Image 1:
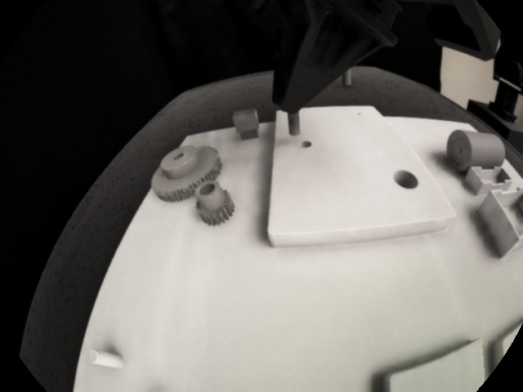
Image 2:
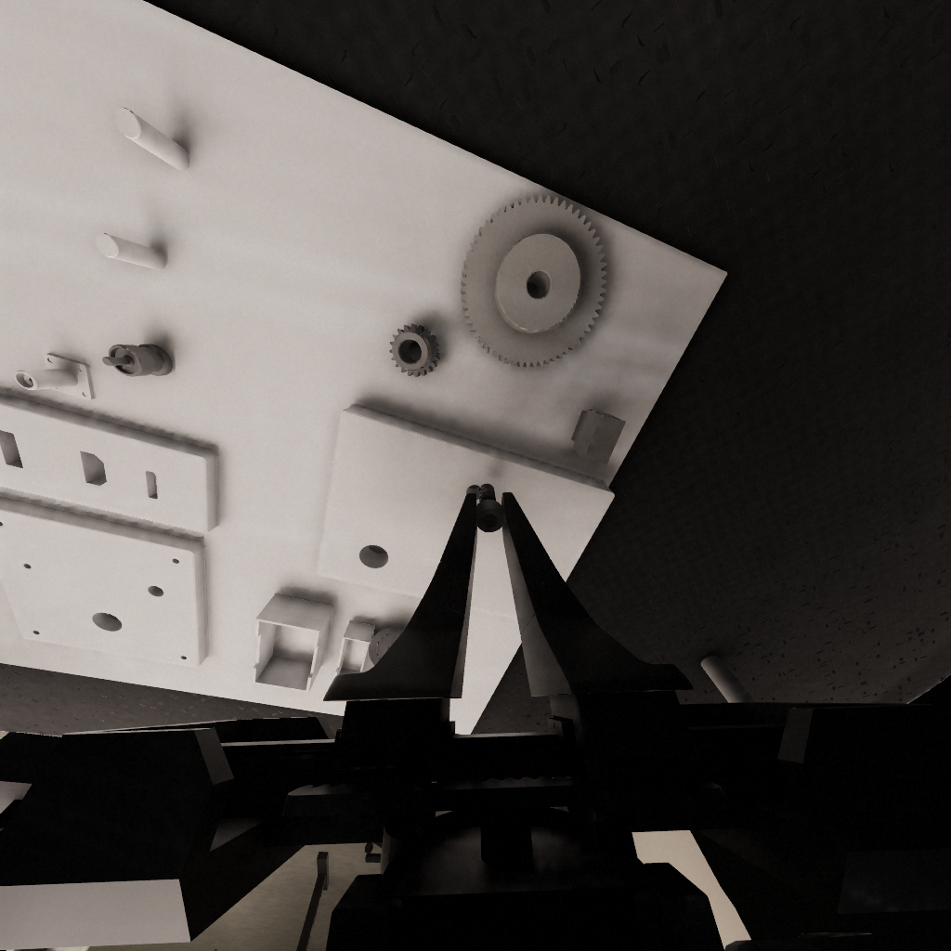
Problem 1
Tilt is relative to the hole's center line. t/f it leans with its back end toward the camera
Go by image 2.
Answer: false
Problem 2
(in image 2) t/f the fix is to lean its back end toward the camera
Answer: true
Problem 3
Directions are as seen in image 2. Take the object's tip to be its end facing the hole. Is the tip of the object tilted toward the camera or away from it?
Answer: toward
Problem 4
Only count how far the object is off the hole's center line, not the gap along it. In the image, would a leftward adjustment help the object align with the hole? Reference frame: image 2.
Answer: Yes
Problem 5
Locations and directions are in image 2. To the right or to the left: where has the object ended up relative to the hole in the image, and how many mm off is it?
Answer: To the right, 6.3 mm
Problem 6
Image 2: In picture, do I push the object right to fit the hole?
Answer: No
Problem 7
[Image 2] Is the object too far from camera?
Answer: No
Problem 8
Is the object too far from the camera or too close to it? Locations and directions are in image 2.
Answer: Too close to the camera, by 4.7 mm.
